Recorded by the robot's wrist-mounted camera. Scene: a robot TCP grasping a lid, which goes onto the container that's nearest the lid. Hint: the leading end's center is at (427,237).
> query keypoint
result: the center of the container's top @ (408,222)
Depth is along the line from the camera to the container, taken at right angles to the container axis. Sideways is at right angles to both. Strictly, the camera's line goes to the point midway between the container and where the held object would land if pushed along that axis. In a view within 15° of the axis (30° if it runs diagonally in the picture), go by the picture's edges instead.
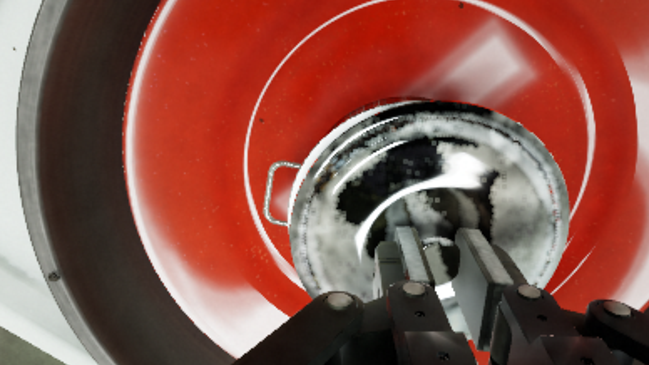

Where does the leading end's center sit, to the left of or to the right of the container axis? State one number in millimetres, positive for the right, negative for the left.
4.7

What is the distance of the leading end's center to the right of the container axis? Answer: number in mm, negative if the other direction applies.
4.7

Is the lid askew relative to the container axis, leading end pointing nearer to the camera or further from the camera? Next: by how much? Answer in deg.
0.1 deg further

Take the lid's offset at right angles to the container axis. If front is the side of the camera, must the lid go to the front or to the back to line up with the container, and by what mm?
To the back, 7.4 mm.

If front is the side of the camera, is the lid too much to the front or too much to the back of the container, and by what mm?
Too much to the front, 7.4 mm.

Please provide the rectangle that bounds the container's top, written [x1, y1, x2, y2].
[287, 100, 532, 320]

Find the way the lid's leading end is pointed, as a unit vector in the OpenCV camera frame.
[0.02, -0.42, 0.91]

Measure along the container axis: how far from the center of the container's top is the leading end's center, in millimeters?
28.8 mm

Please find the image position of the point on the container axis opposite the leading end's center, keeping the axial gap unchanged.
(419,258)

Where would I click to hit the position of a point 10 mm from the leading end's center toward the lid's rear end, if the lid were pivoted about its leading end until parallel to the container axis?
(432,251)
